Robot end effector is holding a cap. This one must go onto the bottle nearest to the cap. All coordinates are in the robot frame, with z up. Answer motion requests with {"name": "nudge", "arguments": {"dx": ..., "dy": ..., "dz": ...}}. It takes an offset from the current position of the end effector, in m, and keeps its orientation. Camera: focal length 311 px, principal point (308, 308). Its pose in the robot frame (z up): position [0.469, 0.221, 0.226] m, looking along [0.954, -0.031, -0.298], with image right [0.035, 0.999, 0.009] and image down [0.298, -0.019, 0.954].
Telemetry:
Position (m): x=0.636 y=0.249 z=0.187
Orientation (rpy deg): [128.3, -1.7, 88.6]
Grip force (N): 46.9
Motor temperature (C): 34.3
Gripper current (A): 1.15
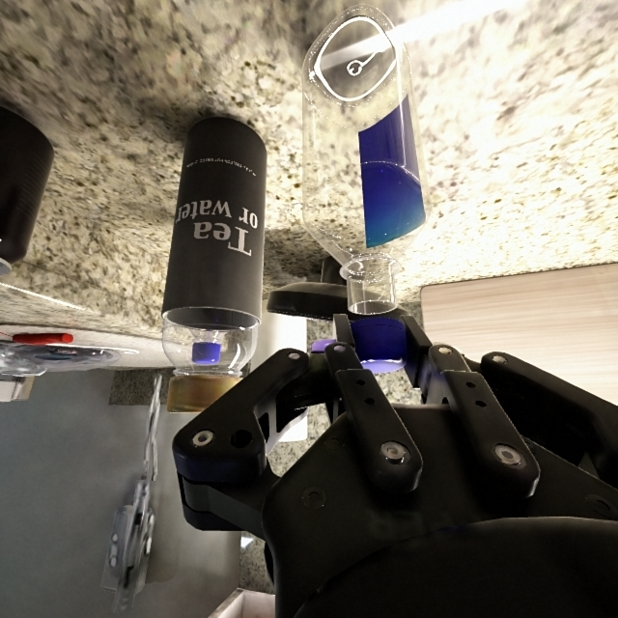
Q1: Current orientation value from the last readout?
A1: [128.3, -1.7, 88.6]

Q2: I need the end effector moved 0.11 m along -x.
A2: {"name": "nudge", "arguments": {"dx": -0.110, "dy": 0.000, "dz": 0.000}}
